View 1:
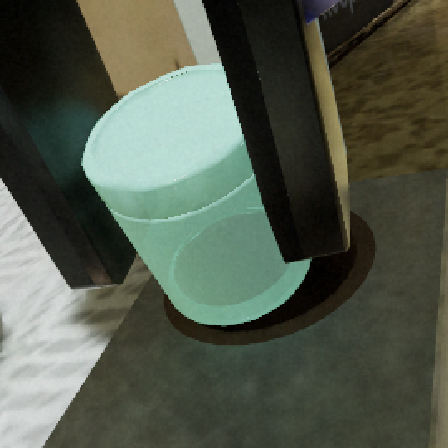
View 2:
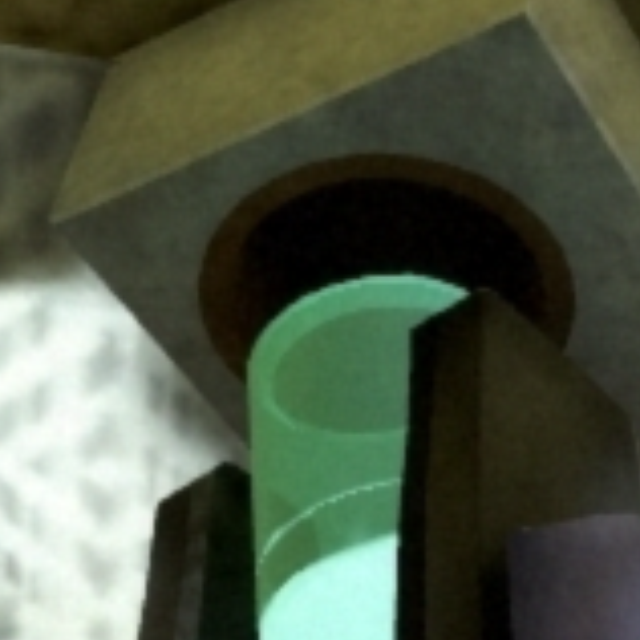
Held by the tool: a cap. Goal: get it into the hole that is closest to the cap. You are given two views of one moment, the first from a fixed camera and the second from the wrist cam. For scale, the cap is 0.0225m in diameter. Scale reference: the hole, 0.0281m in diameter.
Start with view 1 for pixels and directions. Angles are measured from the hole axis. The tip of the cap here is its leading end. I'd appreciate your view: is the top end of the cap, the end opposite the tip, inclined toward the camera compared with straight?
Yes

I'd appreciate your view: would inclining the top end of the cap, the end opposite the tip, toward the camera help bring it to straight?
No

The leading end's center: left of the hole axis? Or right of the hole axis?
left

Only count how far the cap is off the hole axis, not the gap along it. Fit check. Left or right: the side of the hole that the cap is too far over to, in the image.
Left
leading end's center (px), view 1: (237, 263)
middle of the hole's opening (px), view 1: (263, 264)
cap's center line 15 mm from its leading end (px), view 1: (201, 188)
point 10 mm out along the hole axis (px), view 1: (242, 210)
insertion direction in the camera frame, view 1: [0.35, 0.74, 0.57]
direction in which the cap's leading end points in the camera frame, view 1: [0.33, 0.60, 0.73]
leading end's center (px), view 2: (376, 358)
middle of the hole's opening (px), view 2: (387, 304)
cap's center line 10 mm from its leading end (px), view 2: (387, 452)
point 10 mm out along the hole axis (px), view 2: (378, 385)
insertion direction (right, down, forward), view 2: [-0.01, -0.52, 0.86]
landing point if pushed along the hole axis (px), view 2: (379, 335)
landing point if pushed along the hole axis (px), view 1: (243, 277)
